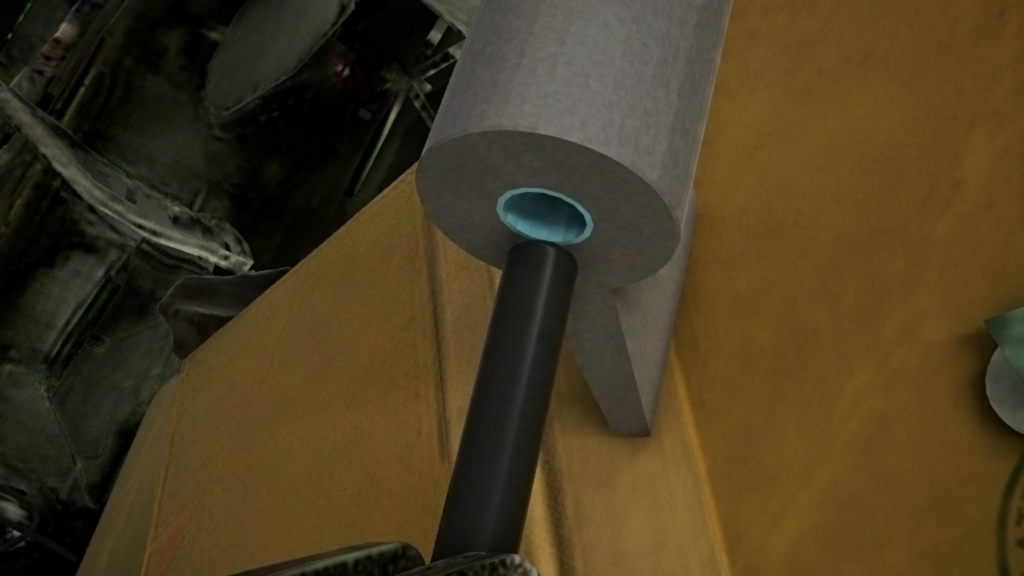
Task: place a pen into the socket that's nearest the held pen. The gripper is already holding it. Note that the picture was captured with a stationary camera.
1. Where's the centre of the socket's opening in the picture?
(544, 217)
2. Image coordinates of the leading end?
(544, 252)
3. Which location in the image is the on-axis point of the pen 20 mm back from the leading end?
(515, 379)
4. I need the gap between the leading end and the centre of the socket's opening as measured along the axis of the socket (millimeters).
5
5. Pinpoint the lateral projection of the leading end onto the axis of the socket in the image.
(535, 247)
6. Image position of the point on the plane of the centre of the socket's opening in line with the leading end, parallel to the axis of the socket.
(553, 222)
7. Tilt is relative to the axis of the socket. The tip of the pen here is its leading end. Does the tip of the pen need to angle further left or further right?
Further right
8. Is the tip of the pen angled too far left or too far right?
Too far left
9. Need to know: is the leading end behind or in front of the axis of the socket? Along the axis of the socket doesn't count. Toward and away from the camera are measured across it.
behind
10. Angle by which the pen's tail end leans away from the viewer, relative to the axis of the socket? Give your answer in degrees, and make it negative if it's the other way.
3
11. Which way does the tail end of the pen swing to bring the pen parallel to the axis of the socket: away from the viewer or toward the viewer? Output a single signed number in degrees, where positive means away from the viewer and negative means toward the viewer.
-3
